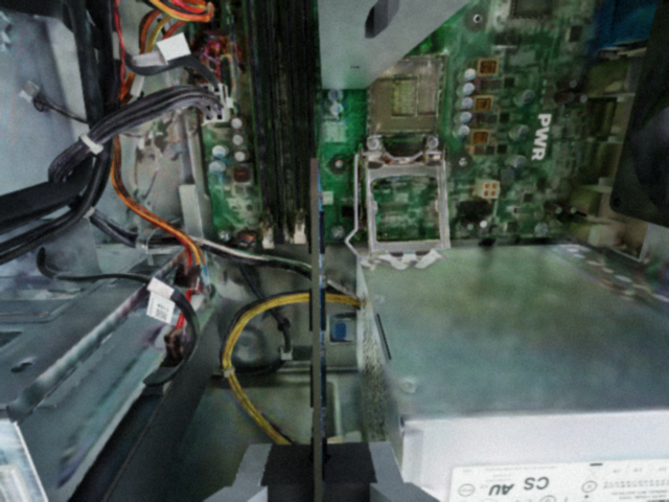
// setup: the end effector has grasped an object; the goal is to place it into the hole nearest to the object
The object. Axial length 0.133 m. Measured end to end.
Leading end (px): [316, 175]
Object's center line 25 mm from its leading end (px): [317, 294]
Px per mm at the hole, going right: 5.4
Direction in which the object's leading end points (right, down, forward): [-0.01, -1.00, -0.02]
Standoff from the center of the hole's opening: 0.0285 m
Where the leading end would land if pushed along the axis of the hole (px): [312, 18]
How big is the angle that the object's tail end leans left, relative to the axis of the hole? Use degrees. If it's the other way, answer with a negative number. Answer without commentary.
-0.5
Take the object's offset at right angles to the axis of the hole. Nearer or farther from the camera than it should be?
nearer
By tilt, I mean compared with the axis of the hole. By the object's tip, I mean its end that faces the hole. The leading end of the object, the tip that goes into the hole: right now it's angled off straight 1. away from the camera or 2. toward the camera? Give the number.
1
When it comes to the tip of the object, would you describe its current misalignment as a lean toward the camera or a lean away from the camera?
Away
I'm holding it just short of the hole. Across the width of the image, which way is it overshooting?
To the left.
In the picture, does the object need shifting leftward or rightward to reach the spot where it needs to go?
It needs shifting rightward.
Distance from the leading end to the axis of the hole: 0.0125 m
